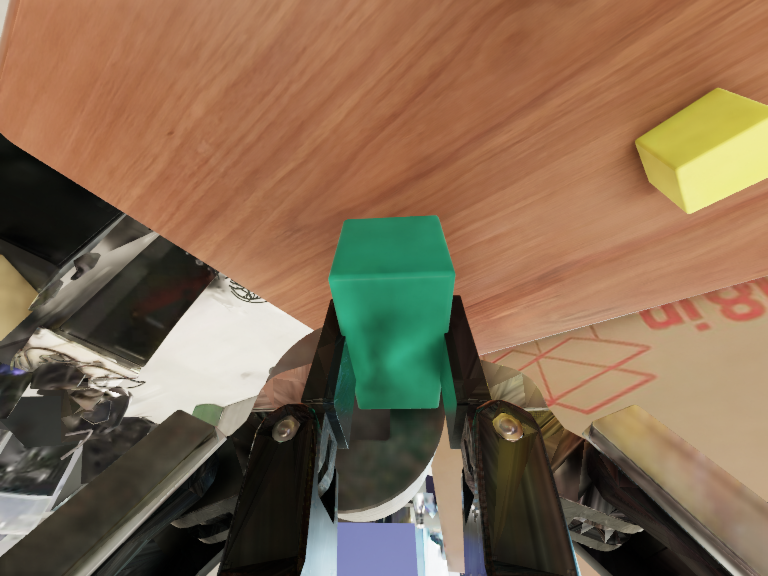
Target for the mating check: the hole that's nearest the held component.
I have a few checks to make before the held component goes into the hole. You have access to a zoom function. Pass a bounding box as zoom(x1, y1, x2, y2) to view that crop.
zoom(230, 180, 550, 500)
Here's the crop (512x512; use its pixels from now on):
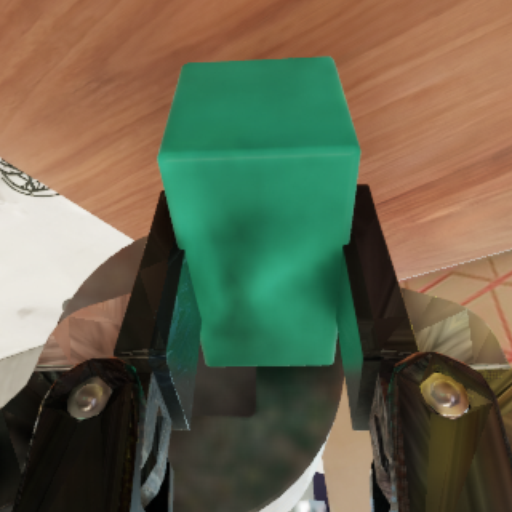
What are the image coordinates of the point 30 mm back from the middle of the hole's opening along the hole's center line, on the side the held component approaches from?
(172, 286)
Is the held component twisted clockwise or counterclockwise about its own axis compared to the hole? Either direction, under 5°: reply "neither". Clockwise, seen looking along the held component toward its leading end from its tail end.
neither
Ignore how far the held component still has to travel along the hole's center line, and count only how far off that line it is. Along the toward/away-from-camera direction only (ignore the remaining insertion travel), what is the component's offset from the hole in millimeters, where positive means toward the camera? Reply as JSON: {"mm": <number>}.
{"mm": -2}
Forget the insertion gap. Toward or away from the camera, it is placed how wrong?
Too far away from the camera
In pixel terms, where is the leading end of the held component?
(268, 309)
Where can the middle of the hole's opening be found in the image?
(193, 343)
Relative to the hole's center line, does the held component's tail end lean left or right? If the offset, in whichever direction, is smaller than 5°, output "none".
none
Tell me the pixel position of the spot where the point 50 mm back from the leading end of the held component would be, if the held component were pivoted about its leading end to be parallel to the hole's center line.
(263, 176)
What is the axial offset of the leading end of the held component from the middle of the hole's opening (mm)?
6 mm
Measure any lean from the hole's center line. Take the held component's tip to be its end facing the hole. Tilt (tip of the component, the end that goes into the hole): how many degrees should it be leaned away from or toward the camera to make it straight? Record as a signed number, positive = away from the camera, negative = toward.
8.3°
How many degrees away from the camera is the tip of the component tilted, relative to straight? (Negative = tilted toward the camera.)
-8.3°
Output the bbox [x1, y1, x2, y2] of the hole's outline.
[116, 283, 257, 417]
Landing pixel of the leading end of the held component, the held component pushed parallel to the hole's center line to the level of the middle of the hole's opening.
(268, 320)
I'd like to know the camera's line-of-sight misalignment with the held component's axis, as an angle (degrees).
33.2°
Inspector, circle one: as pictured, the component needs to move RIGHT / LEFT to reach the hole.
Left
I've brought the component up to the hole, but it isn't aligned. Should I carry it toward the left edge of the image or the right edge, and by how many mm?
The left edge, 20 mm
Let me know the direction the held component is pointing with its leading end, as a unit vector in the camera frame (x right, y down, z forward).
[0.06, 0.77, 0.64]
